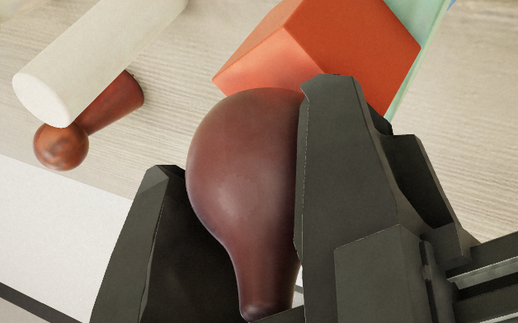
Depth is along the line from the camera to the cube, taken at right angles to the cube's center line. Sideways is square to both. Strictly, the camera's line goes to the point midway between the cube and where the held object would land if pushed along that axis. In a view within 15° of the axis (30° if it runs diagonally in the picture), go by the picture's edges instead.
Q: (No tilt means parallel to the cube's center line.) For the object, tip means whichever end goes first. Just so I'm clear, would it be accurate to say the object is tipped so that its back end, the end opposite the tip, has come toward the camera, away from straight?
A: Yes

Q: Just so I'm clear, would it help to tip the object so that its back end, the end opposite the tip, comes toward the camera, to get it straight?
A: No

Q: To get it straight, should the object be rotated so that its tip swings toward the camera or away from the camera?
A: Toward the camera

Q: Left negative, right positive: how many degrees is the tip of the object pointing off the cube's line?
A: -24.8°
